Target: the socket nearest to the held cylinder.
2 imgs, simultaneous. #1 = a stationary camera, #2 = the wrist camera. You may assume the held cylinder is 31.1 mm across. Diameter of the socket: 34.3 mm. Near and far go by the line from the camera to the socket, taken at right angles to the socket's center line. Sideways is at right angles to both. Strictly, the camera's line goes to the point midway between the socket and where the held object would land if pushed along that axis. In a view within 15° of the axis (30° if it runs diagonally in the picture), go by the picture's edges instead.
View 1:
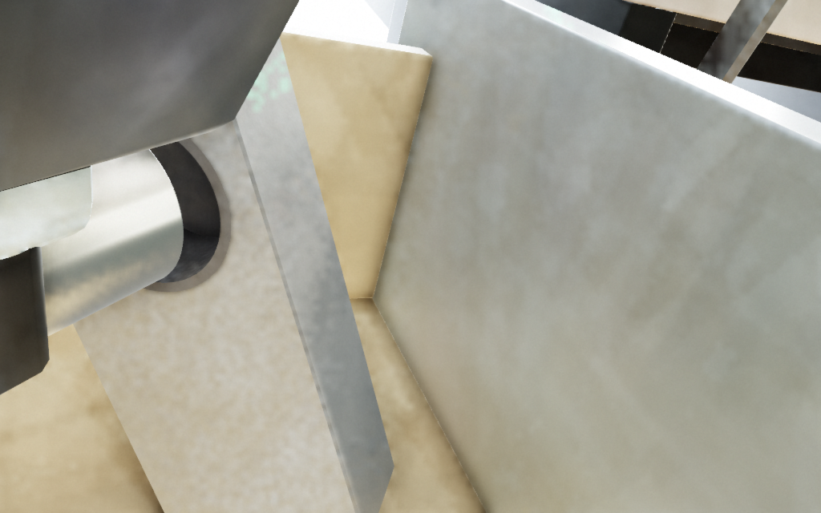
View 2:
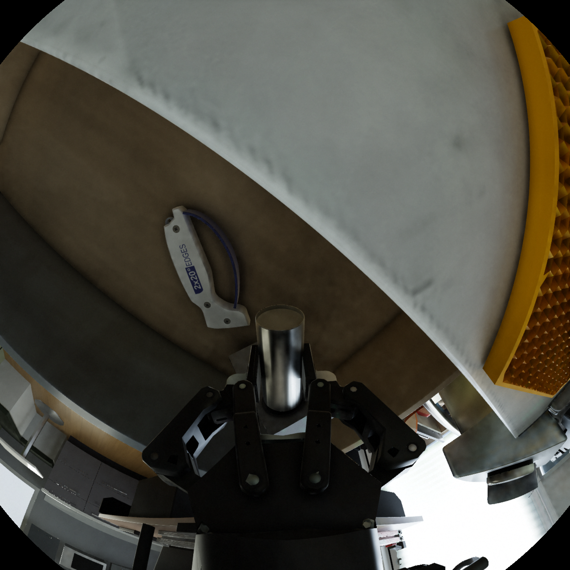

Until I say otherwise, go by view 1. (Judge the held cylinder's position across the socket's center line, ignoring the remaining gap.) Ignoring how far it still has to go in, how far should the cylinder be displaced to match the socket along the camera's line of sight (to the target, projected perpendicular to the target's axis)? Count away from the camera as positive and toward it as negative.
+1.2 mm

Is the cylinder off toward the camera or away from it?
toward

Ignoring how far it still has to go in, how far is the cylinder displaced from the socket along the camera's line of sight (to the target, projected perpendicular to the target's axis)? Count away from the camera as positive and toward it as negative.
-1.2 mm

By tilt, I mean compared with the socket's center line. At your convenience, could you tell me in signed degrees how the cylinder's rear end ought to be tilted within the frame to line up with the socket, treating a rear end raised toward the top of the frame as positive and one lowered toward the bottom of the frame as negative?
-9°

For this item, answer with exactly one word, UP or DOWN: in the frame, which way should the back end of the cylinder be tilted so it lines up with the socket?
DOWN

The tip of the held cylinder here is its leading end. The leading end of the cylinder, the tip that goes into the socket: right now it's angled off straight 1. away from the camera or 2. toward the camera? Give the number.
2

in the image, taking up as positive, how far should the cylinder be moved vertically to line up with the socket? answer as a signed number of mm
-1.7 mm

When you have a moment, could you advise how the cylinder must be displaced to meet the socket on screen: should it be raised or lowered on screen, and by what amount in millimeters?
Lowered, 1.7 mm

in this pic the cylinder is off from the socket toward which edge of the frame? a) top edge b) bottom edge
a
